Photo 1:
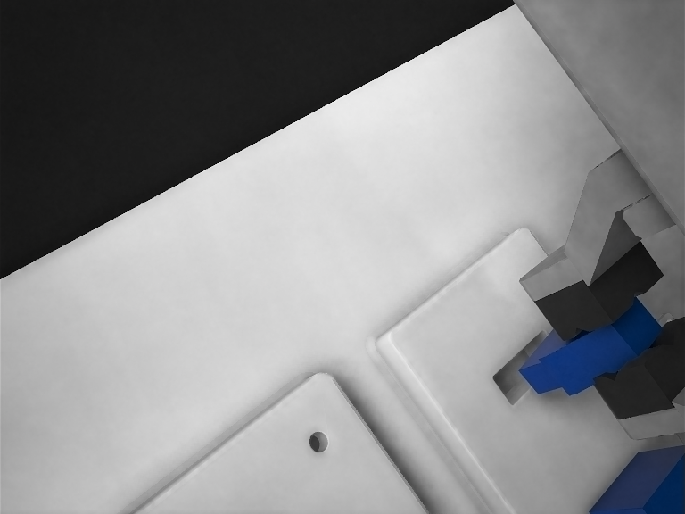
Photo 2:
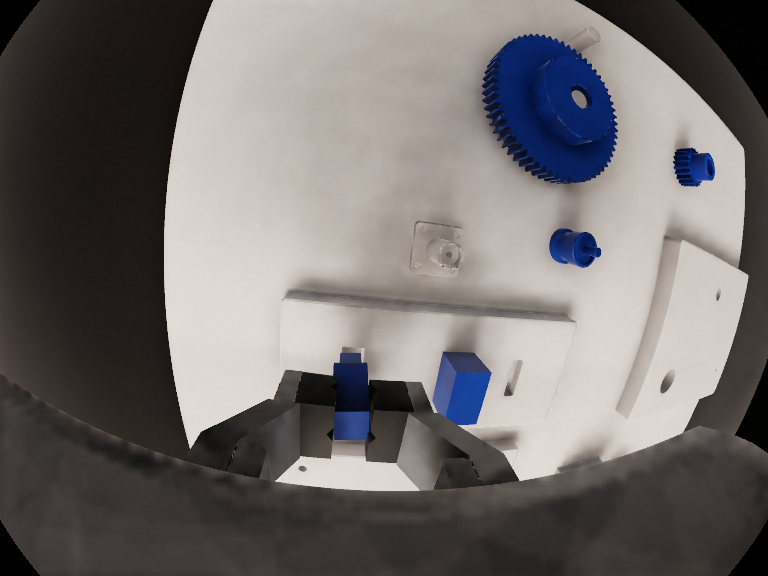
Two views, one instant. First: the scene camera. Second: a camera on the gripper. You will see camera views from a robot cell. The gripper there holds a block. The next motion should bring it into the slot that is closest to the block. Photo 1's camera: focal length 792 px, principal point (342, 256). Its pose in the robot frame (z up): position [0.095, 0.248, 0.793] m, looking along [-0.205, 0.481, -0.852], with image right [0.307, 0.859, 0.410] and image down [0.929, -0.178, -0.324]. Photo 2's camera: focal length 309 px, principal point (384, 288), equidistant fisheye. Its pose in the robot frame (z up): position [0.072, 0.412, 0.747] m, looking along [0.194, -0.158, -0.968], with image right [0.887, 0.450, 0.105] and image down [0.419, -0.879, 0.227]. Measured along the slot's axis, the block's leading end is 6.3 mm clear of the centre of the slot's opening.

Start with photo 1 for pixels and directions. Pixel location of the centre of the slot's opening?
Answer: (528, 366)
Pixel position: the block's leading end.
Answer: (550, 355)
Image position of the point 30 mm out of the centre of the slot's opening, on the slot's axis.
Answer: (625, 334)
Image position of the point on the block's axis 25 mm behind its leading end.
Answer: (633, 326)
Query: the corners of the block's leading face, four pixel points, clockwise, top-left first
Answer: (561, 319), (580, 341), (538, 394), (518, 370)
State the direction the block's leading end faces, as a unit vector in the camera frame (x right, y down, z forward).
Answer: [-0.41, 0.33, 0.85]
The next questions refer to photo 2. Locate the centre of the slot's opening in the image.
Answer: (350, 372)
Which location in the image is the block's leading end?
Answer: (350, 377)
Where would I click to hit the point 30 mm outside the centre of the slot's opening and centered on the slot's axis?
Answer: (352, 425)
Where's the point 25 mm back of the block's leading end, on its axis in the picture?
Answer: (351, 424)
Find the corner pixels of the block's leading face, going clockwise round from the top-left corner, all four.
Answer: (340, 352), (361, 352), (361, 400), (341, 400)
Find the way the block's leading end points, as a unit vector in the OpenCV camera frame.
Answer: [-0.10, -0.23, 0.97]
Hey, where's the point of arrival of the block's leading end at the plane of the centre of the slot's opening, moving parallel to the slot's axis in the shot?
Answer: (350, 368)
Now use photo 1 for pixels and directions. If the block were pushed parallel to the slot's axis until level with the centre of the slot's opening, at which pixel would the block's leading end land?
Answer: (532, 362)
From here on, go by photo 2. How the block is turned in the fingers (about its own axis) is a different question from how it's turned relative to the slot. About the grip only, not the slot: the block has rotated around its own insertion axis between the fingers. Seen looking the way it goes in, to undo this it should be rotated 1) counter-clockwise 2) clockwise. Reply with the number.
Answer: 2
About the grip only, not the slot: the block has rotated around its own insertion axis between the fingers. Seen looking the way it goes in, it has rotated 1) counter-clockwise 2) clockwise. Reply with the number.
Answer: 1
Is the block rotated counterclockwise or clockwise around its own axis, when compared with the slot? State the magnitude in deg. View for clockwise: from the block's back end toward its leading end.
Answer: counterclockwise, 5 degrees
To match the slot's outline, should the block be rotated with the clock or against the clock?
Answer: with
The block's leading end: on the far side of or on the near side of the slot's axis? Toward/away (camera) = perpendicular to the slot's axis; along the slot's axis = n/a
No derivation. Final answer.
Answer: near side
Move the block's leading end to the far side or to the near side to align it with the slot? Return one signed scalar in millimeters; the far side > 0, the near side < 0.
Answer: +1.6
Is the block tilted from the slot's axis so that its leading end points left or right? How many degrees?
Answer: 0 degrees
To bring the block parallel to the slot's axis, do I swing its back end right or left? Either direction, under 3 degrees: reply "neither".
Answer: neither
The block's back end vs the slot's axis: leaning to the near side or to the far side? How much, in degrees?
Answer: 0 degrees
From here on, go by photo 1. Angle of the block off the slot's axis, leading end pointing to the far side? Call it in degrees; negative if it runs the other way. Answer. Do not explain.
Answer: 0
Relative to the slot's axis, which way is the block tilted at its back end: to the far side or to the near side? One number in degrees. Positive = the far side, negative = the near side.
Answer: 0
